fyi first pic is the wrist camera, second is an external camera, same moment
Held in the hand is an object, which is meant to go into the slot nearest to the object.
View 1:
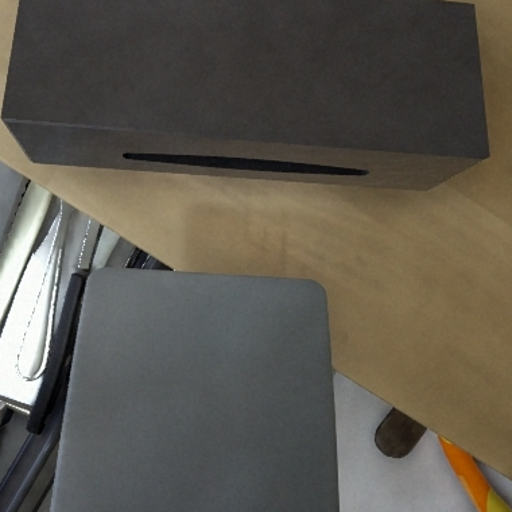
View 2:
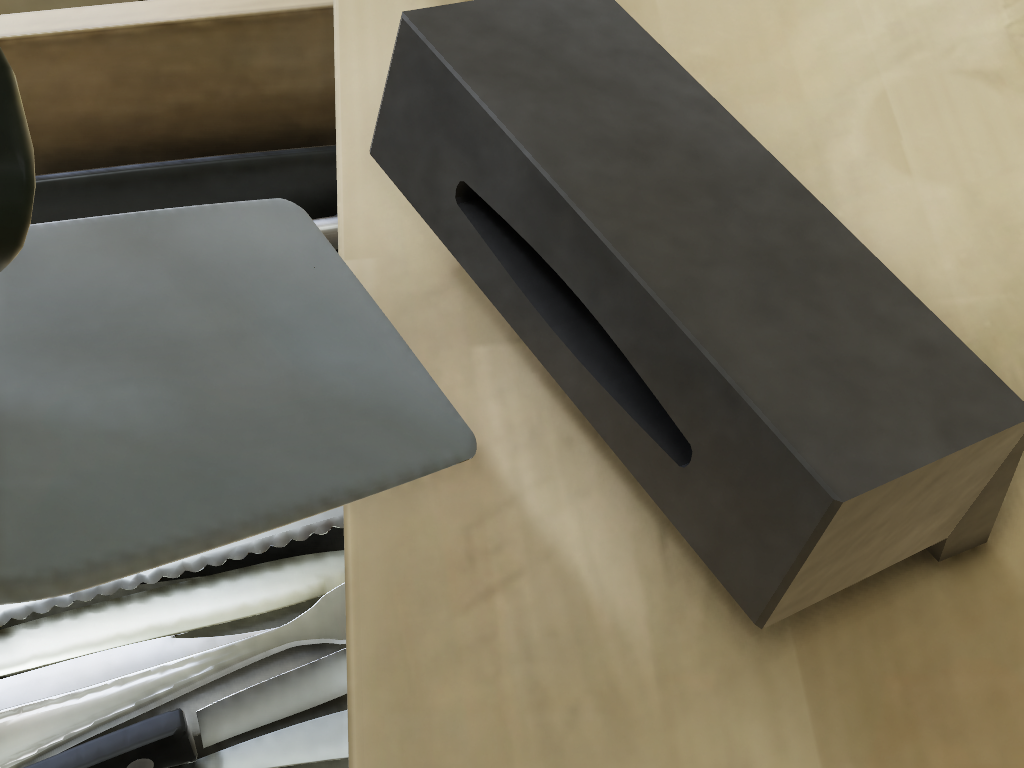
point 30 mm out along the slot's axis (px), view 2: (396,367)
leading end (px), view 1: (209,272)
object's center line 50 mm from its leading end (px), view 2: (44,393)
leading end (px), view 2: (385,315)
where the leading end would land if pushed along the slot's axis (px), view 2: (535,272)
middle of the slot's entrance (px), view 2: (566,315)
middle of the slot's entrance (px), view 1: (248,164)
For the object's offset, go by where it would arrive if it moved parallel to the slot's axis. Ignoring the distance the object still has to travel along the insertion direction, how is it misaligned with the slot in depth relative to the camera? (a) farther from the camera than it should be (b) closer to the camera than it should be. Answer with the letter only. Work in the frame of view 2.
a
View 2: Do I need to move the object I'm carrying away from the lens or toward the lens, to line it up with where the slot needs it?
I need to move it toward the lens.
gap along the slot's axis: 26.8 mm
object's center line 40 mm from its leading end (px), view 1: (201,468)
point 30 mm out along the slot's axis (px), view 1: (245,289)
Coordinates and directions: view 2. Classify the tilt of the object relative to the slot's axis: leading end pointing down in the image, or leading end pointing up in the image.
down
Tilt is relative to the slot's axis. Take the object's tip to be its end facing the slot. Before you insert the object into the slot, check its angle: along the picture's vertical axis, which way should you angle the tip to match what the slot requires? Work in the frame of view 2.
Up
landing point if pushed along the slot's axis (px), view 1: (214,160)
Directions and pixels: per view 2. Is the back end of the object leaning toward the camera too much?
Yes
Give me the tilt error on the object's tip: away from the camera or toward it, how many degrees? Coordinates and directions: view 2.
Away from the camera, 2.9°
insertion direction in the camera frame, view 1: [0.04, -0.96, 0.27]
